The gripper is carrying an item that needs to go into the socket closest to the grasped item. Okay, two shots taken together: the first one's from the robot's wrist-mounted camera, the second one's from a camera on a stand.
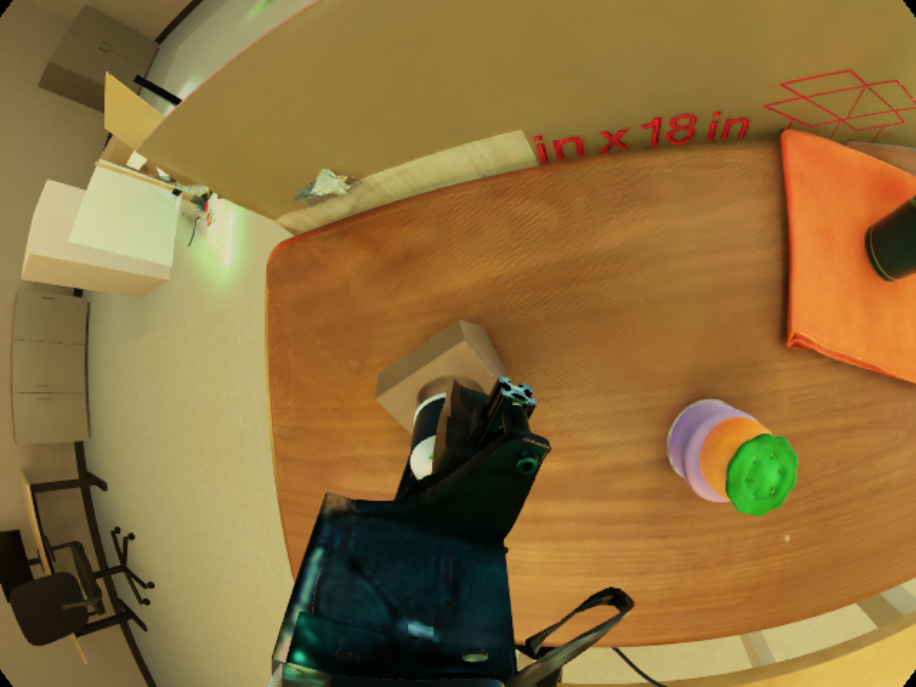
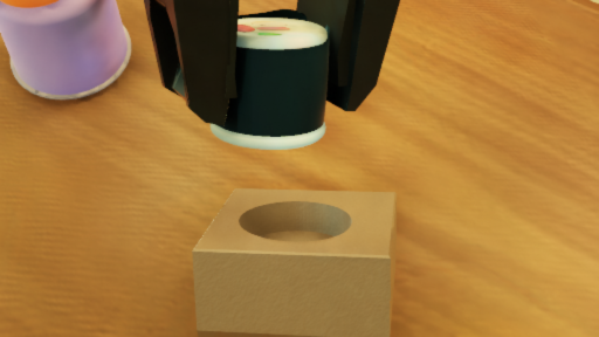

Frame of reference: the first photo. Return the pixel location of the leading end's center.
(454, 421)

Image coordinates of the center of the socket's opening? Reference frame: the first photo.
(451, 403)

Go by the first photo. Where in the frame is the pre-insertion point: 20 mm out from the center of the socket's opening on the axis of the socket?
(455, 427)

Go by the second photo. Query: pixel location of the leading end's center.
(268, 132)

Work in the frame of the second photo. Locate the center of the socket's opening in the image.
(295, 220)

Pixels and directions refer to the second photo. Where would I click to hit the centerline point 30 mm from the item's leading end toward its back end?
(268, 26)

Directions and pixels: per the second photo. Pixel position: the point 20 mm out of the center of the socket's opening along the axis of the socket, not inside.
(294, 156)

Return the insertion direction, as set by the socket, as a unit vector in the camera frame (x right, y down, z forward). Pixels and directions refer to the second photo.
[0.02, 0.96, 0.28]

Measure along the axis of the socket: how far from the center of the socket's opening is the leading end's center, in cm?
2.98 cm

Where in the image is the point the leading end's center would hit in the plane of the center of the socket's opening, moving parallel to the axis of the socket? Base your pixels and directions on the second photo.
(271, 232)

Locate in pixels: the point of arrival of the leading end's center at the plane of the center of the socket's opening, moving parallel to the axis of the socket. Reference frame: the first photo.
(448, 384)

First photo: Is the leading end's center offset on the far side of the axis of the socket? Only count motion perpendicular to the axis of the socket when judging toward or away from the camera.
no

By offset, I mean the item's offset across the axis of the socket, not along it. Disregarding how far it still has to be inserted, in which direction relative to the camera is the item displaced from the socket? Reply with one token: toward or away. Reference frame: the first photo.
toward

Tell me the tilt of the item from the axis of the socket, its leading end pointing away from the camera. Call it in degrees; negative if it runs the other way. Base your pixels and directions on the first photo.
2

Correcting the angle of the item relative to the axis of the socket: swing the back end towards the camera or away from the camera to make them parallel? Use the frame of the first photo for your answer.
away

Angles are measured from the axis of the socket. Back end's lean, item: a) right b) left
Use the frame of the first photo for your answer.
b
